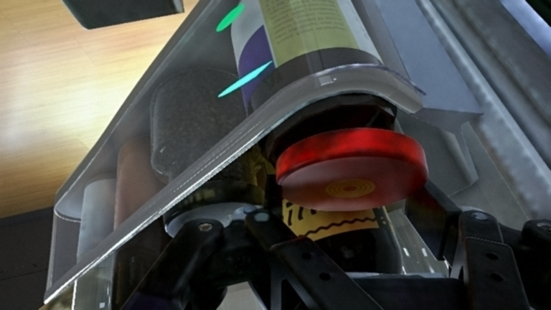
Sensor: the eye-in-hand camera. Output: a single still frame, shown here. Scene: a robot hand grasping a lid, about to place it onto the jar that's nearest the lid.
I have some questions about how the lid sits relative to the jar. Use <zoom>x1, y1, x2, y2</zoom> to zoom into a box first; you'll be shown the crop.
<zoom>200, 0, 470, 270</zoom>
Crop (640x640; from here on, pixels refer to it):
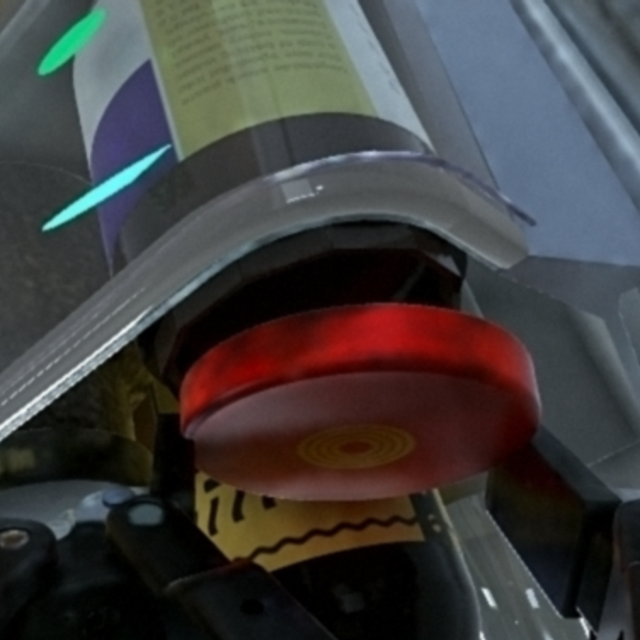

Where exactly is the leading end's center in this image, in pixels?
[349, 393]

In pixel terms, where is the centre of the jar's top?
[313, 349]

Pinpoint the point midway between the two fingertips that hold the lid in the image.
[334, 448]

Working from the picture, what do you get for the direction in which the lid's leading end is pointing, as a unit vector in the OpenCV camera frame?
[0.01, -0.88, 0.47]

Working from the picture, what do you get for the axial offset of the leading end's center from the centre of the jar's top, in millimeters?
7.6

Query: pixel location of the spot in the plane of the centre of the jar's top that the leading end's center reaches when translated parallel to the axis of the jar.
[337, 359]

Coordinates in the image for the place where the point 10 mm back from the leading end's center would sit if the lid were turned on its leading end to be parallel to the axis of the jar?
[366, 440]

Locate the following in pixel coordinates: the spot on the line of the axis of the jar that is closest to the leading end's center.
[325, 384]

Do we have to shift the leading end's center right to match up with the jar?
No

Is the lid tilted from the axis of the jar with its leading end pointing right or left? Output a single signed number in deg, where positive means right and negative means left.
12

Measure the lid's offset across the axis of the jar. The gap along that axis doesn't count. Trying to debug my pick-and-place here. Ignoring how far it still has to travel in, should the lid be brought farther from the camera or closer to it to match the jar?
Closer

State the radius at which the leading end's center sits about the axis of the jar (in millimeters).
7.8
